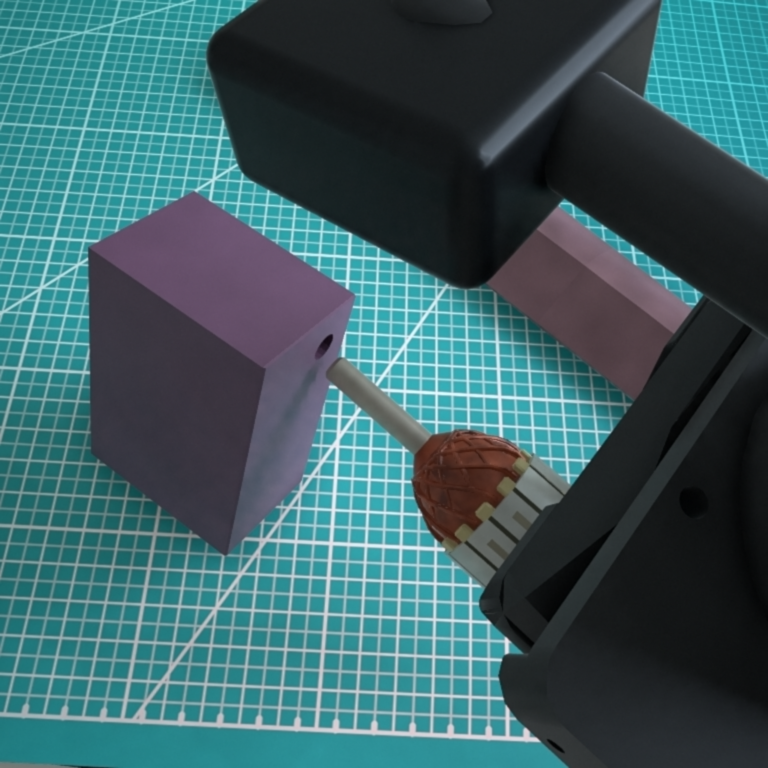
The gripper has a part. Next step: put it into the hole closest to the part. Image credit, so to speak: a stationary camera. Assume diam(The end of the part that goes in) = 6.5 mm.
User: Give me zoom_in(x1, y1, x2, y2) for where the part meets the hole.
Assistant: zoom_in(250, 310, 410, 470)
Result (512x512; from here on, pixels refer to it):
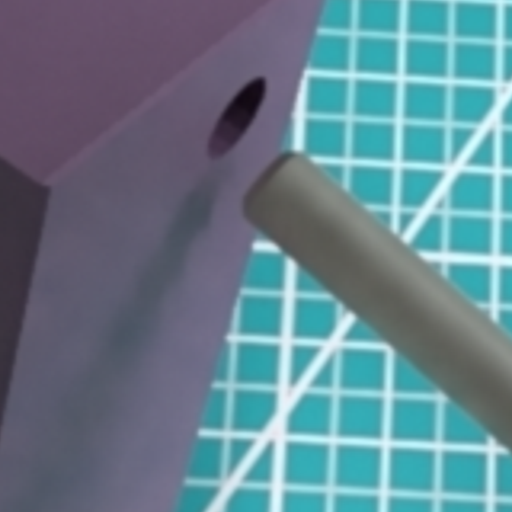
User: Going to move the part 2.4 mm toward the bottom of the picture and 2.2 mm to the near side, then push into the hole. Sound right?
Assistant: Not yet. That move goes the wrong way. Tilt the part's rear end 8° toward the top of the picture and 10° to the near side, pivoting on its leading end. Shift the part 2.4 mm toward the top of the picture and 2.2 mm to the near side. Then slide it straight in.
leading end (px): (263,176)
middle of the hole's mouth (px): (237,118)
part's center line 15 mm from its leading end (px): (415,310)
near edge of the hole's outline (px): (224,109)
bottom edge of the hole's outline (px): (209,159)
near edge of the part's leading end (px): (258,174)
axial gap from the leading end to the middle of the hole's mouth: 3.5 mm
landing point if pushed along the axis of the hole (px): (226,151)
